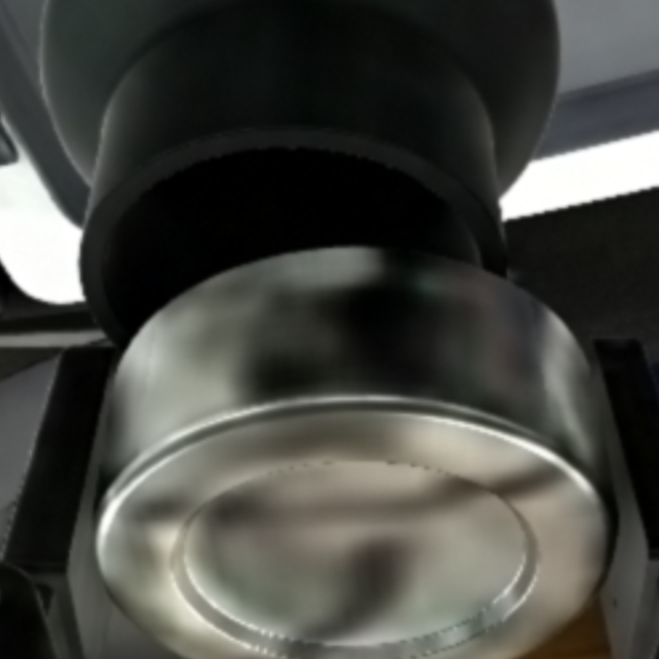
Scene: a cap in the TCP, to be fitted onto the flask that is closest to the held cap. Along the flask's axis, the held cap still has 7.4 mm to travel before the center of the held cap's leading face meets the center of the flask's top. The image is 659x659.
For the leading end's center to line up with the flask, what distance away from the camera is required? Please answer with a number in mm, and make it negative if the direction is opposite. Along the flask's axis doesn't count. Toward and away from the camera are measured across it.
-15.5
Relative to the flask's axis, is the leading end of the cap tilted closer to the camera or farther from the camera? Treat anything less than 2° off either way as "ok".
Farther
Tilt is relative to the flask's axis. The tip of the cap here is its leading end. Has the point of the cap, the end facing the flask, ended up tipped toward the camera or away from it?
Away from it
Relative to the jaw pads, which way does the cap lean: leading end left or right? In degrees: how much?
0.0°
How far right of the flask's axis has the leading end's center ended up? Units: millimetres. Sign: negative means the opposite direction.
7.0
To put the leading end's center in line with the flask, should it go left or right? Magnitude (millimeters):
Left, 7.0 mm
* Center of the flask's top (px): (292, 288)
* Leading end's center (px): (353, 421)
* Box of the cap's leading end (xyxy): [111, 243, 594, 557]
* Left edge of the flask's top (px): (77, 283)
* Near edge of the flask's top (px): (289, 125)
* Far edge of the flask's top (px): (295, 416)
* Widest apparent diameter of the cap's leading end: 483 px
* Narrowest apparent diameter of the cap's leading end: 313 px
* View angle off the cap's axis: 49.2°
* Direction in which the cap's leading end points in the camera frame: [0.00, -0.50, 0.86]
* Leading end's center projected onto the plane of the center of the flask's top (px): (352, 373)
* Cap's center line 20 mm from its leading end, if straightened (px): (354, 567)
